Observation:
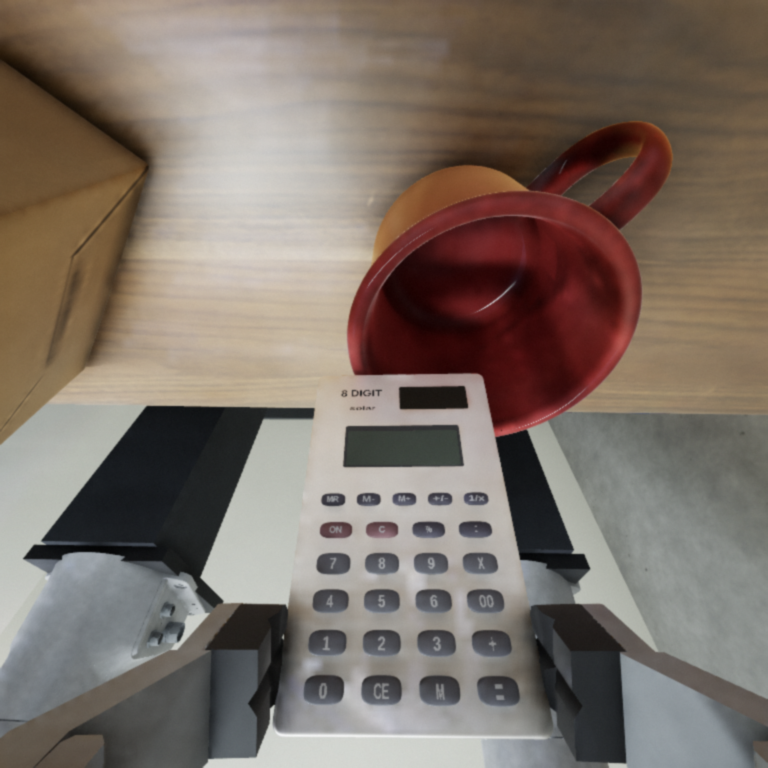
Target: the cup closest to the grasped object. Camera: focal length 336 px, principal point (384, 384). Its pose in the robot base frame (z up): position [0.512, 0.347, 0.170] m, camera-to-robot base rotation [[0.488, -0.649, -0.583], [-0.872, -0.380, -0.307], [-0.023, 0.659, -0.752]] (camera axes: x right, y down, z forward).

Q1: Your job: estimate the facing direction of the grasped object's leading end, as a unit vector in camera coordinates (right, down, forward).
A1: [0.02, -0.82, 0.57]

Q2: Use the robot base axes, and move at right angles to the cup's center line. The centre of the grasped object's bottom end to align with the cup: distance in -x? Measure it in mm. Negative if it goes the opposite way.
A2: -22.9

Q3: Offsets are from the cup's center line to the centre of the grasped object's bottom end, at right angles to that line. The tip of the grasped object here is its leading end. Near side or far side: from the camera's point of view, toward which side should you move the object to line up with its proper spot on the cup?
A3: Near side

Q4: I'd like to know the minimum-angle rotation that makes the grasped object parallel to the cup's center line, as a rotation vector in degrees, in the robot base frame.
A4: [-7, 13, 0]

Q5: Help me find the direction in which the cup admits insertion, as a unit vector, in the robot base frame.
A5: [0.00, 0.00, -1.00]

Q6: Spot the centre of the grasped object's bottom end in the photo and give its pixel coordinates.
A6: (401, 377)

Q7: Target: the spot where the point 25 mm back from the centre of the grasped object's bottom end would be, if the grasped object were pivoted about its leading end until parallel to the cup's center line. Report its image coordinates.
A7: (403, 433)

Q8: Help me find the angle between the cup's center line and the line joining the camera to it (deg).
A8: 38

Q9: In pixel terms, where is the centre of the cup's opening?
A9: (486, 351)

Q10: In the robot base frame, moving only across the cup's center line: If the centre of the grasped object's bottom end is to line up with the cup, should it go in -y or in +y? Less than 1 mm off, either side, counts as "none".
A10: -y

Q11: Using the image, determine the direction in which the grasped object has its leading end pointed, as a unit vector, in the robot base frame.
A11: [0.22, 0.12, -0.97]

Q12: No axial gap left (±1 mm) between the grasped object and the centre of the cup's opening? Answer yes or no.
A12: Yes

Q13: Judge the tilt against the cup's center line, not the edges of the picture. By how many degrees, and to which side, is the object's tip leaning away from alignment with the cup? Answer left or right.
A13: 4 degrees, right

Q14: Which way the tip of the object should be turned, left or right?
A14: It should be turned to the left.

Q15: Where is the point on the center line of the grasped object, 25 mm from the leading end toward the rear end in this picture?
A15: (402, 444)

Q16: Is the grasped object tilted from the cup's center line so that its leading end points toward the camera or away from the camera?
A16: Toward

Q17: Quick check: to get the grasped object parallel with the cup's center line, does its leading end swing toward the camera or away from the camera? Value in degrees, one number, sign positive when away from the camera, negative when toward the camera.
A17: 14

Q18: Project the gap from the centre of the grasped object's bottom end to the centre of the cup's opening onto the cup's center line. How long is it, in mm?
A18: 0.6 mm
